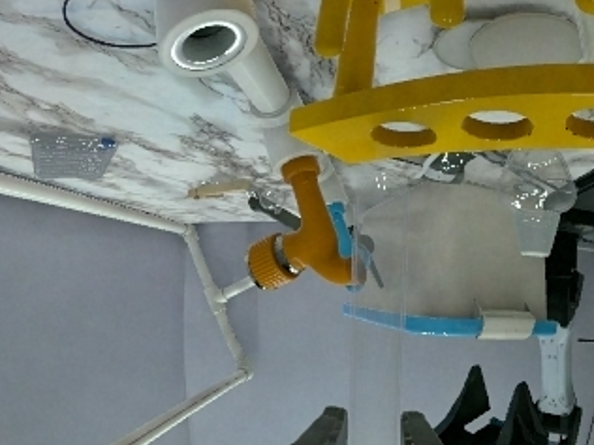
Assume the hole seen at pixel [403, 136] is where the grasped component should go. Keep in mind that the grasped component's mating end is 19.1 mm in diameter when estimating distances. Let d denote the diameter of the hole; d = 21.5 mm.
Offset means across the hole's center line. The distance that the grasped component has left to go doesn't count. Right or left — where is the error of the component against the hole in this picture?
Left

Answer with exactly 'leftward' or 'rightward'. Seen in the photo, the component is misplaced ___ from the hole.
leftward

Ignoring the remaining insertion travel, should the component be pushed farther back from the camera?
No.
